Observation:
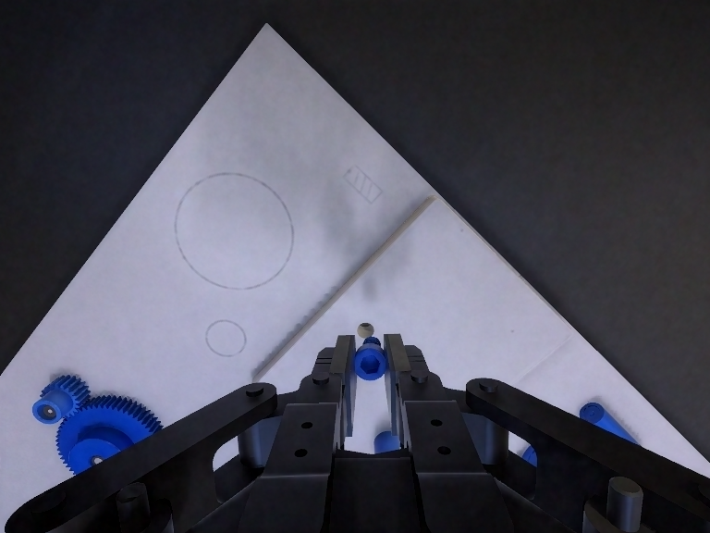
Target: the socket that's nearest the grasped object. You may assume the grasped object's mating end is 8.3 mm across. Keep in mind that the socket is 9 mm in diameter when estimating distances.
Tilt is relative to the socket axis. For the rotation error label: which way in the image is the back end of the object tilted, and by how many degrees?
Left, 3.3°

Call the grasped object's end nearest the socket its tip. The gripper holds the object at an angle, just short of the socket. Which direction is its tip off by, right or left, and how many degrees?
Right, 3.3 degrees

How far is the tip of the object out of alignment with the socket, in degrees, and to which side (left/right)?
3.3 degrees, right

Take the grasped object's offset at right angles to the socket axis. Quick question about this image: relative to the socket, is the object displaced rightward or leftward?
It's displaced rightward.

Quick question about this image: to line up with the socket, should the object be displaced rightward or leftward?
It should be displaced leftward.

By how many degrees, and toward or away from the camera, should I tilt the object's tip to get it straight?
12.5 degrees, toward the camera.

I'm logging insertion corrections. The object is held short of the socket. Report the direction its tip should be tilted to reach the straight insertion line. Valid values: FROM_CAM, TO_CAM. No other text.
TO_CAM

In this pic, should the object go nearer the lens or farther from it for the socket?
Farther

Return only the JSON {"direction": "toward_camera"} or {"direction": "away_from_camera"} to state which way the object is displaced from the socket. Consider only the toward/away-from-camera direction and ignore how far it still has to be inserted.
{"direction": "toward_camera"}
